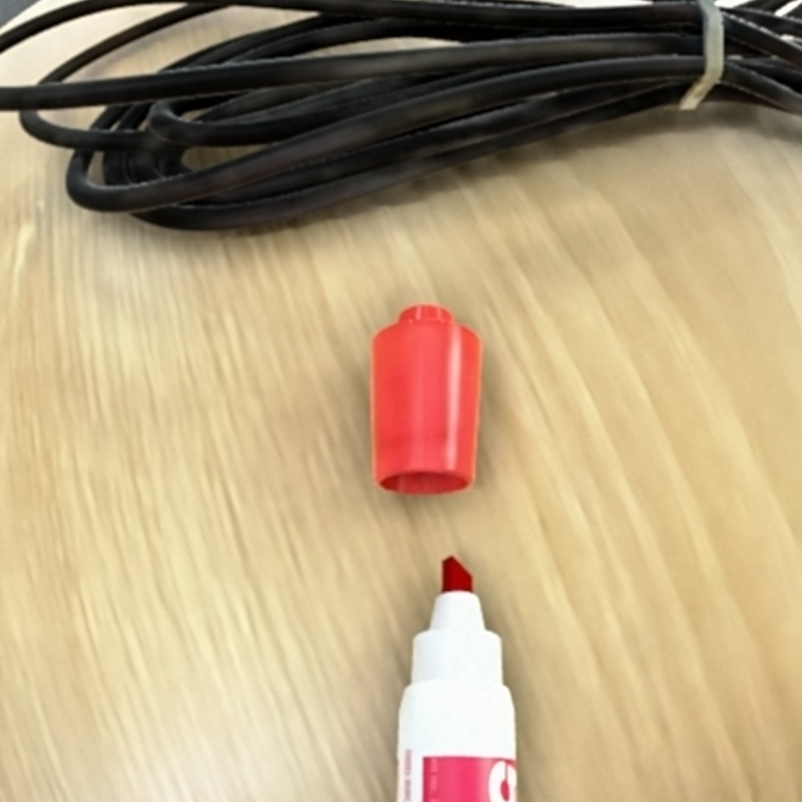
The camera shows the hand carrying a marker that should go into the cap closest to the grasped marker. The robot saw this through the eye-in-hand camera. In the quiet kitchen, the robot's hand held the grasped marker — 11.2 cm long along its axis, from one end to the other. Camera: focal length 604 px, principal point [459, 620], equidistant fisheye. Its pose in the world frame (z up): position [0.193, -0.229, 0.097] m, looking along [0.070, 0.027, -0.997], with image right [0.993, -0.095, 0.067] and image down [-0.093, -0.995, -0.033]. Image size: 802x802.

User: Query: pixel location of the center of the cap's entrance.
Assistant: [423, 483]
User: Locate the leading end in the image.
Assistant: [453, 559]
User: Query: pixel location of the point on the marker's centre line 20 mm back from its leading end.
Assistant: [452, 686]
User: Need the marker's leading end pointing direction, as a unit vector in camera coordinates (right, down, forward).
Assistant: [0.00, -0.95, 0.32]
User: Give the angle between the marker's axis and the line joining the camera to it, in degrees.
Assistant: 66
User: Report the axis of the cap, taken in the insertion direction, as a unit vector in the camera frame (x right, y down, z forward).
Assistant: [0.00, -1.00, 0.04]
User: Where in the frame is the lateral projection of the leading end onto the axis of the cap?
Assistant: [423, 555]
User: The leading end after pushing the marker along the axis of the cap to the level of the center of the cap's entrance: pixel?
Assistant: [453, 490]
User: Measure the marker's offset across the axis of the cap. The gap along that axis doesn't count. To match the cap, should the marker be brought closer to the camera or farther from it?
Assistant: Closer
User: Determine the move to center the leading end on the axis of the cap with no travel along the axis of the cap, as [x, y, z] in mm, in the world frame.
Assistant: [-4.7, 0.5, 4.2]
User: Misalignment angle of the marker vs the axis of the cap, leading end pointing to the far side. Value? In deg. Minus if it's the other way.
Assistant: 16
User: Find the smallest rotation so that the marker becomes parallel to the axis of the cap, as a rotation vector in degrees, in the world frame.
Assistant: [16, -2, 1]
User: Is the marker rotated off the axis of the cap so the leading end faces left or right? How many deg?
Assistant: 1 degree right
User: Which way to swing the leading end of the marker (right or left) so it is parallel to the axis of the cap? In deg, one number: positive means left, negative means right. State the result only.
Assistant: 1
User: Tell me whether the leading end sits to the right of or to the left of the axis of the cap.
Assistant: right
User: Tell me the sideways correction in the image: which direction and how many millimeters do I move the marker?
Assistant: Left, 5 mm
